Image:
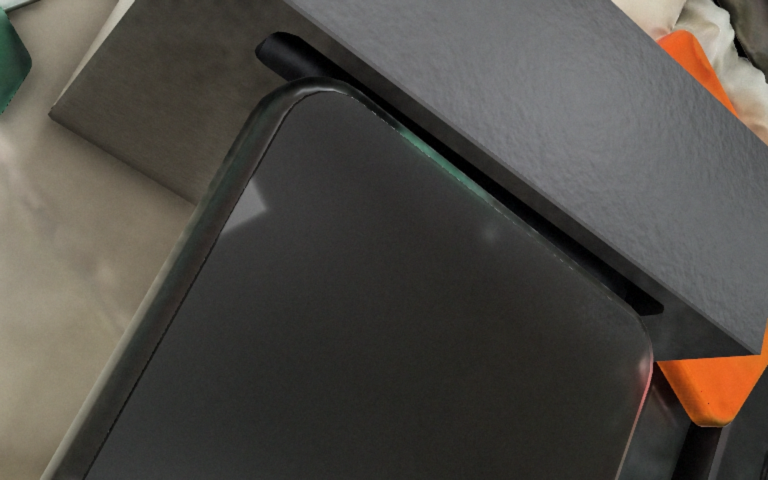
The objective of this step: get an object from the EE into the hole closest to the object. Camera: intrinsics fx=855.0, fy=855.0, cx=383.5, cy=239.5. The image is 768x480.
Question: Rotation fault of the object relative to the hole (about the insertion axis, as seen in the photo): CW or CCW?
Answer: CW
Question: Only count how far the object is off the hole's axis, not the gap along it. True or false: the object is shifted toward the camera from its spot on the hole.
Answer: True
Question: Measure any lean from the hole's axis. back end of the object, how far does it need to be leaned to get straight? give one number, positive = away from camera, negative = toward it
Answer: -4°
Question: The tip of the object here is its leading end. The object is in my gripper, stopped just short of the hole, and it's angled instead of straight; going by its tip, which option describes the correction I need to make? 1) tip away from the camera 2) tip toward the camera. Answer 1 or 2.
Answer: 1
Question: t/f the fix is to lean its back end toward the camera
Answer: true
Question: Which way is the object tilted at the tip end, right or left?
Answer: Right
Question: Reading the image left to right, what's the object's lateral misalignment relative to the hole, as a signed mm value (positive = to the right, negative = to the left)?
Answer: +3.0 mm
